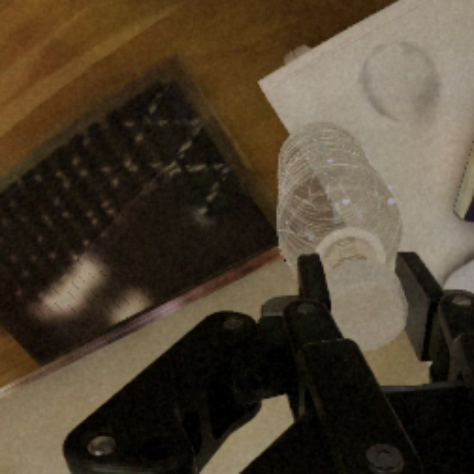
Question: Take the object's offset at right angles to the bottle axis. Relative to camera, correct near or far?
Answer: Far

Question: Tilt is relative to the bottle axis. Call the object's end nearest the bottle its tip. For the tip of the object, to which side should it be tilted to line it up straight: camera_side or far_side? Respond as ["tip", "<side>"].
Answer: ["tip", "far_side"]

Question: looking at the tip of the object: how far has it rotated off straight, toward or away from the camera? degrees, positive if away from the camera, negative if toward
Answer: -6°
